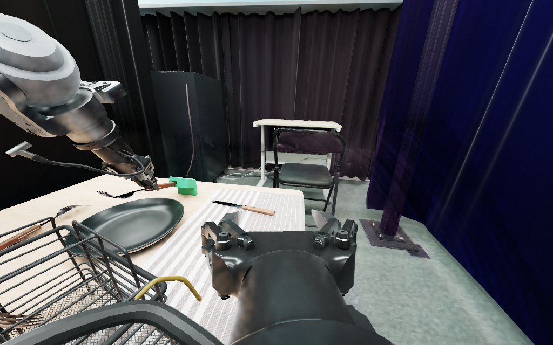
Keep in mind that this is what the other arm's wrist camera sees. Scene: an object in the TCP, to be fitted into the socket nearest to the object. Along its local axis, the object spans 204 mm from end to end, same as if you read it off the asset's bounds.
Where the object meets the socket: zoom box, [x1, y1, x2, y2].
[120, 140, 220, 240]
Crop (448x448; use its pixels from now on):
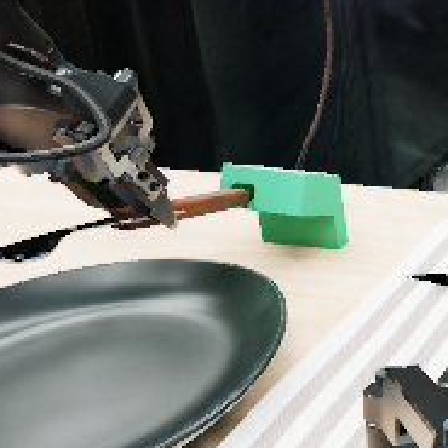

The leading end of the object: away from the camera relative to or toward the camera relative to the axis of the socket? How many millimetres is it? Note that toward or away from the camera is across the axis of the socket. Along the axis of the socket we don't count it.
Away, 0.6 mm

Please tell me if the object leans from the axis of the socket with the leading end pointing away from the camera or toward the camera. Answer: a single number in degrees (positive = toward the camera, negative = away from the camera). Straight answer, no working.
-1

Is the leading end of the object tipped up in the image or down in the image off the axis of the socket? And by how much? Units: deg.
Up, 8 degrees

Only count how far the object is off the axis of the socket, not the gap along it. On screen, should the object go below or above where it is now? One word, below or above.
above

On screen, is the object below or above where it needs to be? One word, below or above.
below

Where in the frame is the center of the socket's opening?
(242, 191)

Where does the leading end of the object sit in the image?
(238, 196)

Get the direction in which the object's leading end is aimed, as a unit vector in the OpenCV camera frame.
[0.08, -0.07, 0.99]

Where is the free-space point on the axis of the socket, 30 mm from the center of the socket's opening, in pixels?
(210, 191)

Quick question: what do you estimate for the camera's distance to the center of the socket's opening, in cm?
62.1 cm

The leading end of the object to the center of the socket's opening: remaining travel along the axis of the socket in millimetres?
2.7 mm

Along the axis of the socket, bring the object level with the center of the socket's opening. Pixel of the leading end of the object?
(241, 196)

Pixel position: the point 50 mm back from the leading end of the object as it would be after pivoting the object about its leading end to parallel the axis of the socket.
(182, 195)
